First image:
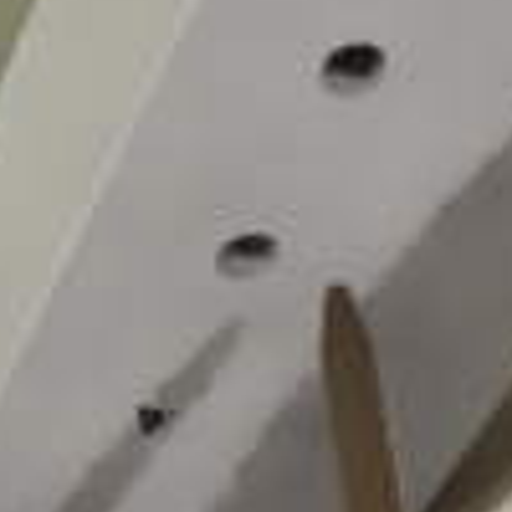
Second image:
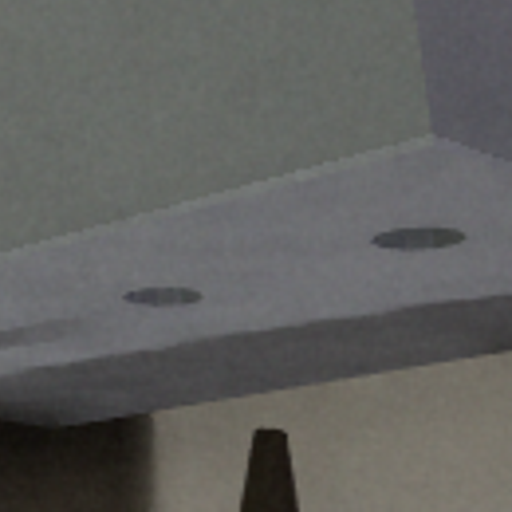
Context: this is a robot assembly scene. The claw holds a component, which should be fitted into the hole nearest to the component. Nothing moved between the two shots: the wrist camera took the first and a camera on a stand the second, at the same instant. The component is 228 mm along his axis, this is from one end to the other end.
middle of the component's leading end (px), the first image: (336, 292)
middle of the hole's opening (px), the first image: (247, 256)
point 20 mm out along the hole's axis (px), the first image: (298, 408)
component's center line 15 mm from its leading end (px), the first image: (356, 405)
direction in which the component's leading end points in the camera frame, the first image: [-0.16, -0.70, 0.69]
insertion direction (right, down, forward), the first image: [-0.29, -0.74, 0.61]
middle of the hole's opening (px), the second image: (163, 297)
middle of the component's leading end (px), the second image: (270, 432)
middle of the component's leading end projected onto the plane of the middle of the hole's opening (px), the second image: (257, 289)
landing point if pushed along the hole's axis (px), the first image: (308, 214)
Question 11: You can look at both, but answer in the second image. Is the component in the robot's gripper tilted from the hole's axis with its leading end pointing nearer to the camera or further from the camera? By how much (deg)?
further, 8 deg
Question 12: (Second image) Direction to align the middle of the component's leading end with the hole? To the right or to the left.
left
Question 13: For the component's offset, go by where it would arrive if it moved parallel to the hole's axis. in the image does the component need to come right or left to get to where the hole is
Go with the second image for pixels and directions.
left
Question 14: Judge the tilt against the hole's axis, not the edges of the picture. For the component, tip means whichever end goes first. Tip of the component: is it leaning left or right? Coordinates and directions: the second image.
Right.
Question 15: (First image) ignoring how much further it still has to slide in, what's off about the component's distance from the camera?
it's too close
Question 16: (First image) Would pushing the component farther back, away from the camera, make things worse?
No
